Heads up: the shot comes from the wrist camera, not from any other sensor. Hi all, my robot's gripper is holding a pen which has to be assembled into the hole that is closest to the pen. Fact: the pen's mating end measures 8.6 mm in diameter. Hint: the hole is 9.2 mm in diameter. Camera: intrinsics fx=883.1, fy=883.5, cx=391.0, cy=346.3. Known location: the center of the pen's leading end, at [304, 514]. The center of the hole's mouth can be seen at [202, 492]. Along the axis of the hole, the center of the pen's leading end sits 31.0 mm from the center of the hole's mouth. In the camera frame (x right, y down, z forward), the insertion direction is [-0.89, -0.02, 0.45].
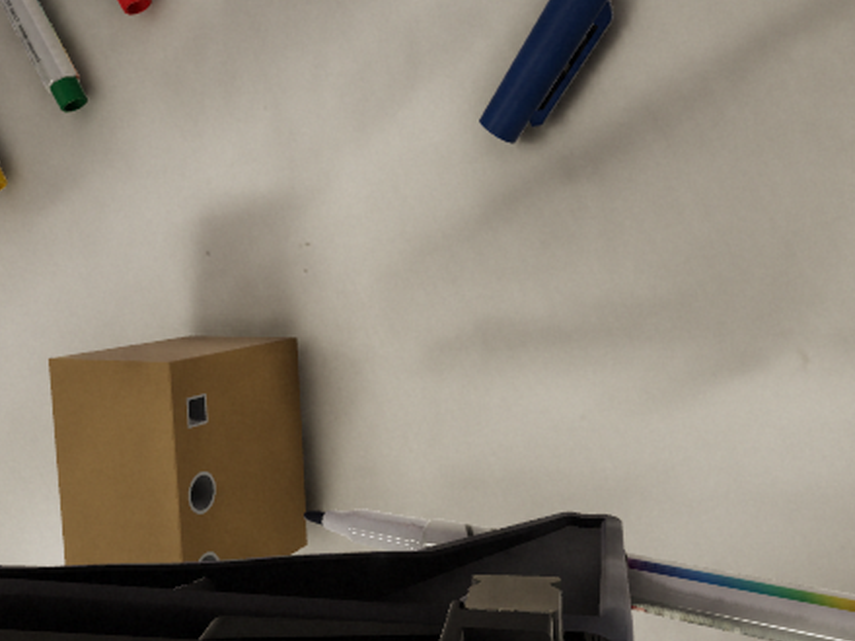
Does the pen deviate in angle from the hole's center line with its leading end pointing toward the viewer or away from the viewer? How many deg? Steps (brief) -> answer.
Leading end at [304, 514]
50 mm back along its center line: [488, 552]
If it were straight, that would be at [497, 538]
The difference has a component of 7.1 px toward the viewer
At about 1.57 px/mm, that's 7.1 / 1.57 = 4.5 mm
Its tail end leans asin(4.5 / 50) = 5° that way, so its leading end points away from the viewer
Answer: 5° away

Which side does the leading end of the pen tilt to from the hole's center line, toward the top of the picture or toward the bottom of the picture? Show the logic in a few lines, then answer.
Leading end at [304, 514]
50 mm back along its center line: [488, 552]
If it were straight, that would be at [497, 538]
The difference has a component of 14.8 px toward the bottom of the picture
At about 4.72 px/mm, that's 14.8 / 4.72 = 3.1 mm
Its tail end leans asin(3.1 / 50) = 4° that way, so its leading end points toward the top of the picture
Answer: up

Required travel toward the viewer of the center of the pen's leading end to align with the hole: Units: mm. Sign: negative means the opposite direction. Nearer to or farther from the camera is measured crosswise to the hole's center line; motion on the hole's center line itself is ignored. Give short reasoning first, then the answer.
Leading end at [304, 514], hole at [202, 492]
Gap along the axis ≈ 31.0 mm
Pushed straight in, it lands at [203, 502]
Its miss has a component of 3.1 px away from the viewer
Scale that way ≈ 2.42 px/mm
Offset = 3.1 / 2.42 = 1.3 mm
Answer: 1.3
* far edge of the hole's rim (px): [213, 494]
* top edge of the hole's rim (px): [205, 474]
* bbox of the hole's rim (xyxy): [190, 474, 213, 510]
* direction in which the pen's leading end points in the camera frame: [-0.84, -0.06, 0.54]
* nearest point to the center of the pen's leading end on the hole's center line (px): [303, 504]
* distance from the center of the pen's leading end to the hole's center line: 2.7 mm
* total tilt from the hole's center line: 6°
